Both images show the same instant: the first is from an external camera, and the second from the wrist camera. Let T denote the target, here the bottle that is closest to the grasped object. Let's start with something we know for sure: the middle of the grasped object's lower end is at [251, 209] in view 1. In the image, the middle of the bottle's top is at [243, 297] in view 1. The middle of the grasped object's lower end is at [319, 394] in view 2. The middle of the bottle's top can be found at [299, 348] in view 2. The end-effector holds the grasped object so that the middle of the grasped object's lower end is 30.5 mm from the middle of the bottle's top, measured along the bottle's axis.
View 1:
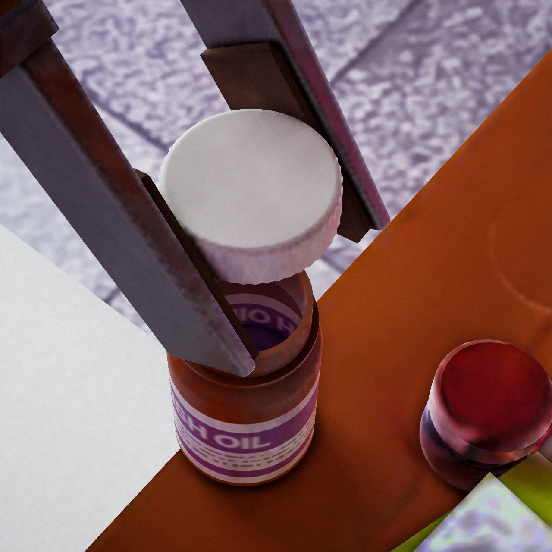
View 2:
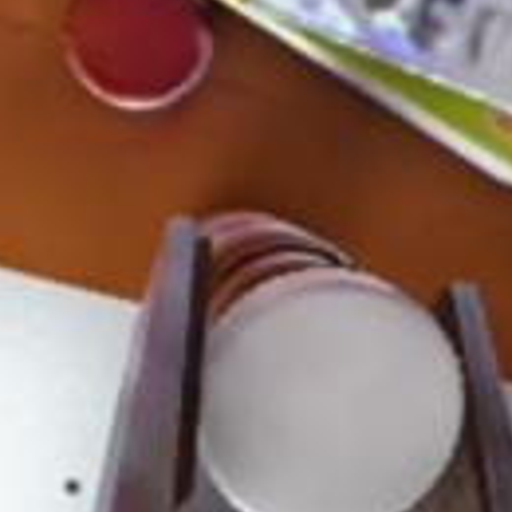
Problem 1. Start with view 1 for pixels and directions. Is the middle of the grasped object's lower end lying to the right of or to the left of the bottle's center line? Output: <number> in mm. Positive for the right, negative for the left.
2

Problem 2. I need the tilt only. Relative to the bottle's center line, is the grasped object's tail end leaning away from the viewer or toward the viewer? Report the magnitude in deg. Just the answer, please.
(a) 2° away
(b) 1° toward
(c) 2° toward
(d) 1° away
a

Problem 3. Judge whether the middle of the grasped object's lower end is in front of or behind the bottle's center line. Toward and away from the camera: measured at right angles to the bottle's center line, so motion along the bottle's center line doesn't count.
Behind
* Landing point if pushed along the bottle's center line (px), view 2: [277, 349]
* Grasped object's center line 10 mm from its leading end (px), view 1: [250, 179]
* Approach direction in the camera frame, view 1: [-0.02, 0.51, 0.86]
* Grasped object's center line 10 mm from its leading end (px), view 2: [334, 415]
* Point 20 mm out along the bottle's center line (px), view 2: [327, 375]
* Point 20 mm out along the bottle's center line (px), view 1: [243, 250]
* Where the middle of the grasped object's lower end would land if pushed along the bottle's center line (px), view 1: [251, 284]
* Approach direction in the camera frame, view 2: [-0.19, 0.04, 0.98]
